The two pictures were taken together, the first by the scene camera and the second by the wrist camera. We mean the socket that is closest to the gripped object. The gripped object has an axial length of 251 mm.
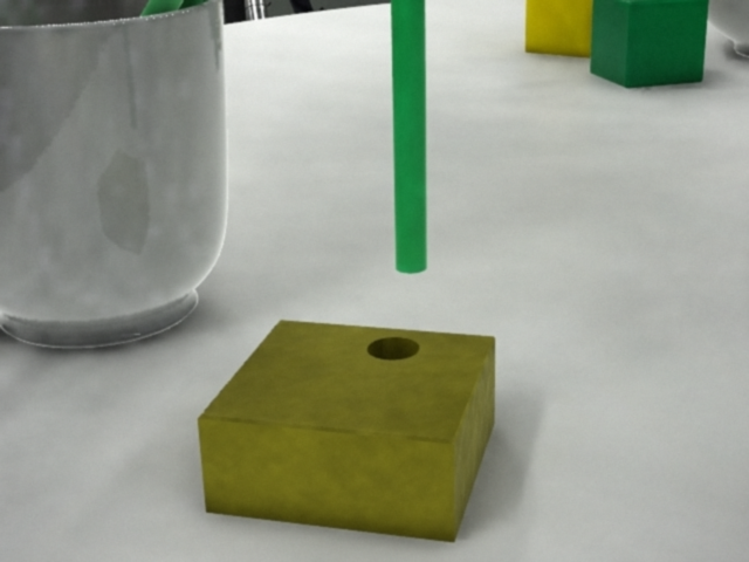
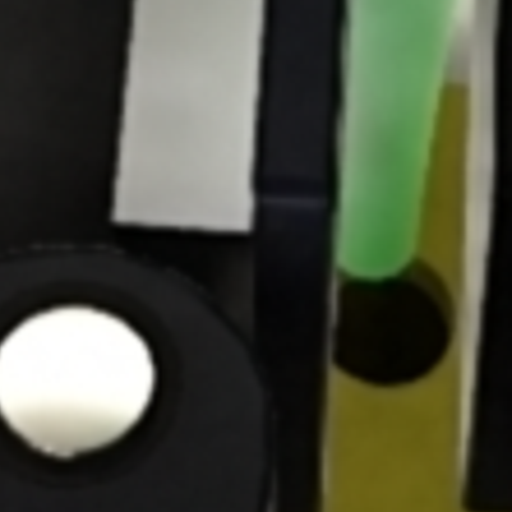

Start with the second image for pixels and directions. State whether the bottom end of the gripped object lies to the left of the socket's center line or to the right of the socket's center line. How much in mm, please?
Left, 1.3 mm
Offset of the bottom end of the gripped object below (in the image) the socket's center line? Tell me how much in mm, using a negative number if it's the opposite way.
-4.6
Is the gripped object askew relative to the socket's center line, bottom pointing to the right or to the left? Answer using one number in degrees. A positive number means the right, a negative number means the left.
-0.5
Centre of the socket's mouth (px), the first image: [393, 348]
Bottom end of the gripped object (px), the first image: [411, 267]
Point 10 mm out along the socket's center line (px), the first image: [392, 310]
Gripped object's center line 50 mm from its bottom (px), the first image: [408, 55]
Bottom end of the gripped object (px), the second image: [371, 235]
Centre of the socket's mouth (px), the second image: [384, 317]
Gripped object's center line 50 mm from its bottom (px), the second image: [385, 137]
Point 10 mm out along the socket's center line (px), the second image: [386, 303]
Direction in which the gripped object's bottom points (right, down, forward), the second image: [0.06, 0.37, 0.93]
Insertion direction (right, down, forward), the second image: [0.07, 0.37, 0.93]
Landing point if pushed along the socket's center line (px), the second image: [368, 267]
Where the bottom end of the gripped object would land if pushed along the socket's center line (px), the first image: [412, 346]
